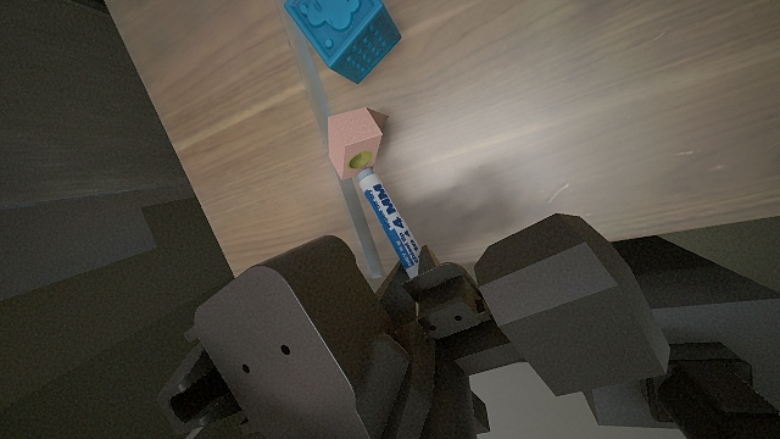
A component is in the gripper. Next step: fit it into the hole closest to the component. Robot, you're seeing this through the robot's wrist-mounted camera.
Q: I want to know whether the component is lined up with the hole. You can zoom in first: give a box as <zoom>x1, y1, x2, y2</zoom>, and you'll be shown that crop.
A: <zoom>300, 110, 430, 240</zoom>
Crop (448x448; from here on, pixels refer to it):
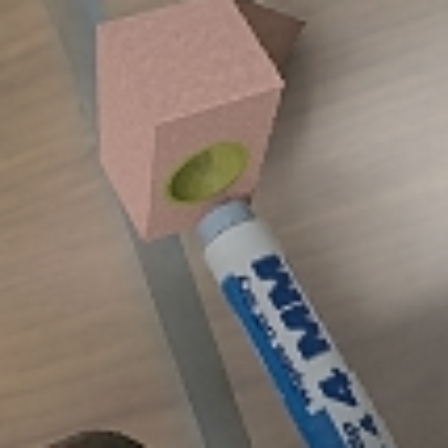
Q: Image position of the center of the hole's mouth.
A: (206, 174)
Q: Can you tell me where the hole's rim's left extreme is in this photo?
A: (170, 195)
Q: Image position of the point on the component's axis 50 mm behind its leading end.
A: (320, 390)
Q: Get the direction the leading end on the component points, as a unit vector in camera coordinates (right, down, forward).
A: [-0.49, -0.86, 0.15]
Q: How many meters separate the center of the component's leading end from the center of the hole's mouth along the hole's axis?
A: 0.0015 m
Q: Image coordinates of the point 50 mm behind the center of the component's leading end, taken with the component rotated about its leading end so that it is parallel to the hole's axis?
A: (321, 386)
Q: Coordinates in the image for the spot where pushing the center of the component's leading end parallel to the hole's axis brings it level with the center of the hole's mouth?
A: (212, 199)
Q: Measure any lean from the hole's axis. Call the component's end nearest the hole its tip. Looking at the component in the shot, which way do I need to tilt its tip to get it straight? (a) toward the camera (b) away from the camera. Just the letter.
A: b
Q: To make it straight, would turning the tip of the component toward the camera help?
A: No
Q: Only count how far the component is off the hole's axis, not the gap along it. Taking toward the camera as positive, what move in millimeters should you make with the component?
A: 11.5 mm
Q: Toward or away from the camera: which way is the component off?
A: Away from the camera
